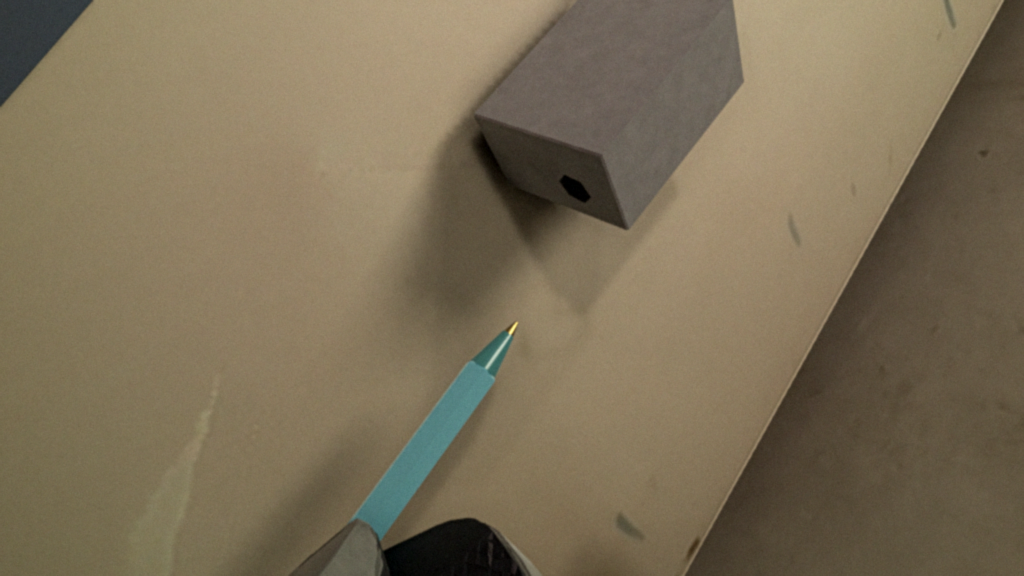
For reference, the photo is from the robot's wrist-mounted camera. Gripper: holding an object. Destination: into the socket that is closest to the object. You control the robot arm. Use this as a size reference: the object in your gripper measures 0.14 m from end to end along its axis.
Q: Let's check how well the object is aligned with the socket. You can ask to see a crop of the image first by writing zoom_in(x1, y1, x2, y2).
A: zoom_in(400, 100, 750, 450)
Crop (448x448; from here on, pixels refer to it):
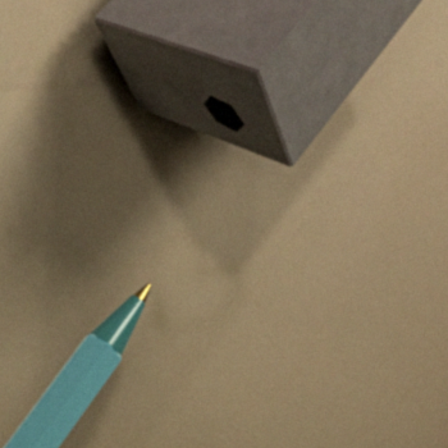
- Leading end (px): (149, 284)
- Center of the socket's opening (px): (223, 114)
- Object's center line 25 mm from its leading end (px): (64, 400)
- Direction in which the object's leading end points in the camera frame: [0.56, -0.75, 0.34]
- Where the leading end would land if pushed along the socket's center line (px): (255, 151)

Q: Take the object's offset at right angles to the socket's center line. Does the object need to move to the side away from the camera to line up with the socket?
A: No

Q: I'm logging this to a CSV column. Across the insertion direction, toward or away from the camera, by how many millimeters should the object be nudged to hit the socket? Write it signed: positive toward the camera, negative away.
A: 4.0

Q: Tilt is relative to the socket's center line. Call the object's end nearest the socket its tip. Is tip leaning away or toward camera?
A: away

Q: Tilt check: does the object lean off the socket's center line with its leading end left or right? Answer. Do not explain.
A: Left

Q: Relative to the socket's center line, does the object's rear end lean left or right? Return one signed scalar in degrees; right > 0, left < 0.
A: 2
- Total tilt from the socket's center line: 5°
